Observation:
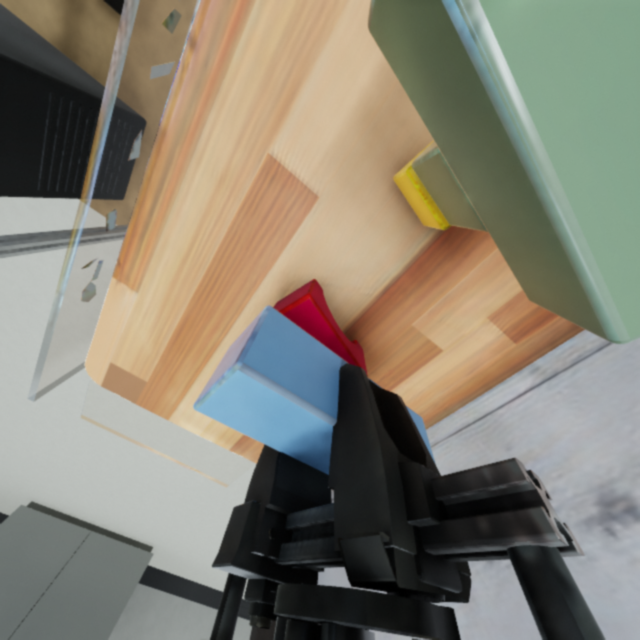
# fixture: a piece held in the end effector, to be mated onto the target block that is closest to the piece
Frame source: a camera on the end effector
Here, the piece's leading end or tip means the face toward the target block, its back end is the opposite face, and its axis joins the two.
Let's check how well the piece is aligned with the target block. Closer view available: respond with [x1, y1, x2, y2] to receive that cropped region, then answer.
[140, 240, 410, 510]
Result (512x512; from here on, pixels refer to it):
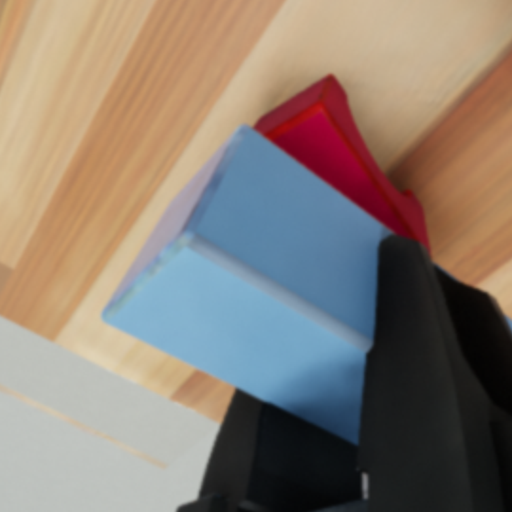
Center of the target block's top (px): (336, 212)
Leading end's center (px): (366, 272)
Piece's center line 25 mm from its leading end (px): (360, 381)
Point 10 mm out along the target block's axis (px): (332, 233)
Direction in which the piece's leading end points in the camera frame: [0.10, -0.58, 0.81]
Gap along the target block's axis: 24 mm
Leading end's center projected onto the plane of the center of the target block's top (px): (369, 212)

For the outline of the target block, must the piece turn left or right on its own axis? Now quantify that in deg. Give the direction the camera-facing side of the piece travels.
Right, 14.3 degrees

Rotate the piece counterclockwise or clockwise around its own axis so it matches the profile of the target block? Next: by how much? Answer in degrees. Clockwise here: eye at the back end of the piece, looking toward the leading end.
Clockwise, 14.3 degrees

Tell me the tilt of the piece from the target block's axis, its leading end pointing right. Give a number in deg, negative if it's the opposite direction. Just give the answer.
0.4

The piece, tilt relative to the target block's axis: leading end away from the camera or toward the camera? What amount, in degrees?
Toward, 8.8 degrees

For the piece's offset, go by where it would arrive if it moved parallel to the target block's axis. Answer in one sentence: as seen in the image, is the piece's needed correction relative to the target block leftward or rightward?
Its needed correction is leftward.

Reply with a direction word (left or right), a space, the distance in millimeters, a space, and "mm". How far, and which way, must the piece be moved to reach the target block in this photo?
left 9 mm
